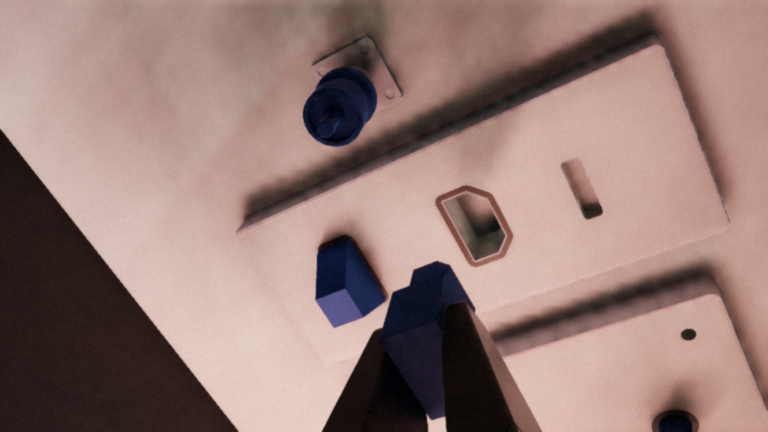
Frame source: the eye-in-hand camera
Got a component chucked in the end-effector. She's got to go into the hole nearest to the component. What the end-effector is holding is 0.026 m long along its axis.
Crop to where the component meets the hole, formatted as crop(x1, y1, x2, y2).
crop(310, 112, 630, 432)
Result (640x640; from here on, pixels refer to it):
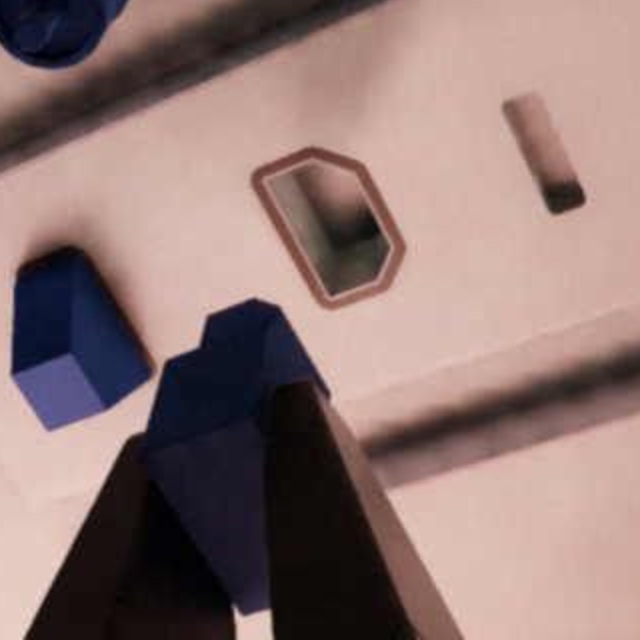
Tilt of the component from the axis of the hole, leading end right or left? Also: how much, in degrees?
0°
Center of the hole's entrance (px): (334, 226)
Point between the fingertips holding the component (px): (238, 436)
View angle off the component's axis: 36°
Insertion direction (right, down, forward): [0.17, -0.46, 0.87]
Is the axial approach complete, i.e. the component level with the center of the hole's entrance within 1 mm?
No
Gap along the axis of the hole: 27.5 mm
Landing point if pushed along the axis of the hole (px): (292, 241)
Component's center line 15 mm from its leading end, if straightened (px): (260, 445)
